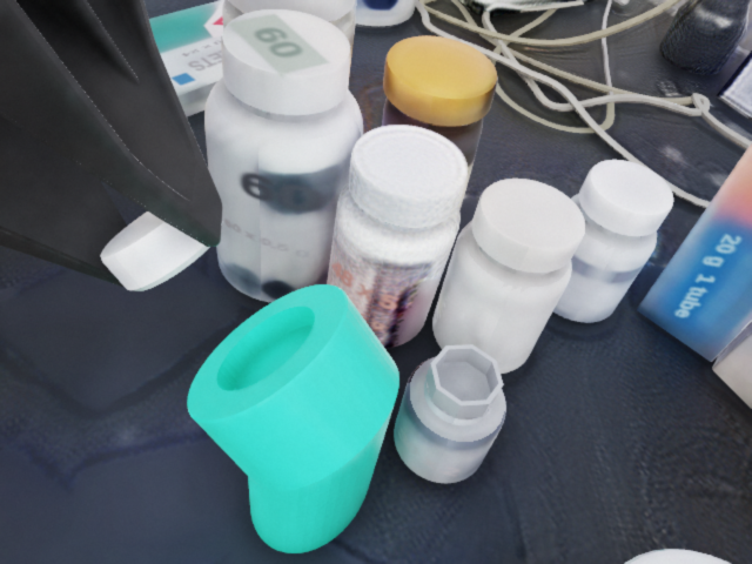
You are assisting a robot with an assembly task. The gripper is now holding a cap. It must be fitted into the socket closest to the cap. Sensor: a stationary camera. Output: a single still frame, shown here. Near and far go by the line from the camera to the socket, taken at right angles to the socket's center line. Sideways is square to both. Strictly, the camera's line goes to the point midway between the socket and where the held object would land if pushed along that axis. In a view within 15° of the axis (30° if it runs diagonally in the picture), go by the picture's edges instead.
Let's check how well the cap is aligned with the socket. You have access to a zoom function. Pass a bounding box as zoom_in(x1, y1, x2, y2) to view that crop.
zoom_in(60, 110, 380, 430)
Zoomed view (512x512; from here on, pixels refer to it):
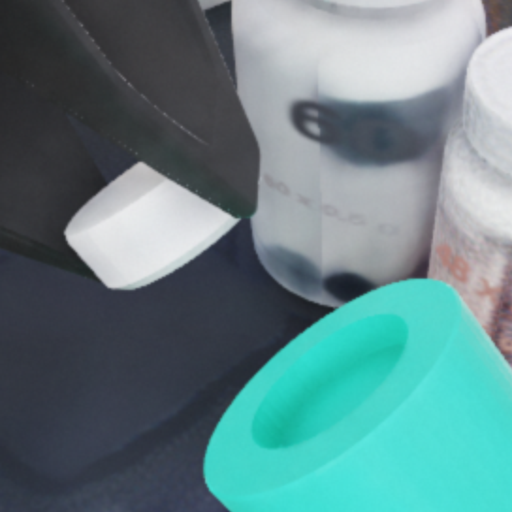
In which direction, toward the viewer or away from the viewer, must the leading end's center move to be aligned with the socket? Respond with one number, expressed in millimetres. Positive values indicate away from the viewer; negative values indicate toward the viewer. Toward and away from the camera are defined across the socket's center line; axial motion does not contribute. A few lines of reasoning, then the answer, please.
Leading end at (190, 236), socket at (329, 377)
Gap along the axis ≈ 29.9 mm
Pushed straight in, it lands at (310, 379)
Its miss has a component of 10.8 px away from the viewer
Scale that way ≈ 2.43 px/mm
Offset = 10.8 / 2.43 = 4.4 mm
=> -4.4
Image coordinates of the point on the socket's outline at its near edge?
(355, 408)
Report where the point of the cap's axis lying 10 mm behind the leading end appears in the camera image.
(146, 182)
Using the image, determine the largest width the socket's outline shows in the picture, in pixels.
192 px
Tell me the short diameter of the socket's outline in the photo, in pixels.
75 px
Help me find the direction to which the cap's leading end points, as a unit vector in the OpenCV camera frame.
[0.50, 0.76, 0.42]
